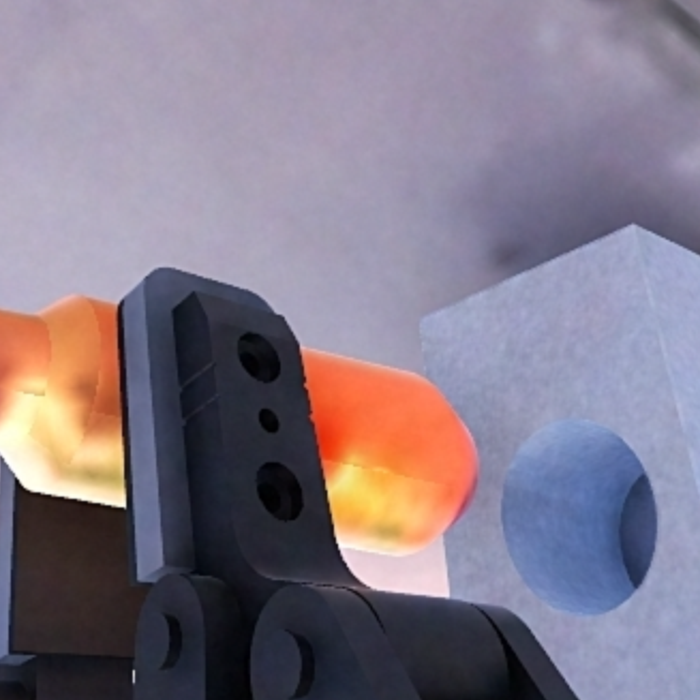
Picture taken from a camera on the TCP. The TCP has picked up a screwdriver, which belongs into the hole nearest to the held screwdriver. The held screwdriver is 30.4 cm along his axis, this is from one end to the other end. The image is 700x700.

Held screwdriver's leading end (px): [438, 469]
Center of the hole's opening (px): [573, 513]
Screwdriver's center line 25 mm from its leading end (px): [325, 444]
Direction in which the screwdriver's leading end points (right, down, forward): [0.82, 0.32, 0.47]
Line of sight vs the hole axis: 37°
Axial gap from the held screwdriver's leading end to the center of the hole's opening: 2.13 cm
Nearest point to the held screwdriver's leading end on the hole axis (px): [487, 492]
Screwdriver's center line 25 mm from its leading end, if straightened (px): [325, 441]
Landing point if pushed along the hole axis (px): [522, 490]

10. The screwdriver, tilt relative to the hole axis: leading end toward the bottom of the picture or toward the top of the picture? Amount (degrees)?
Up, 1°

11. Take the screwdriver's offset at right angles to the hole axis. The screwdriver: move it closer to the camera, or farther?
Closer
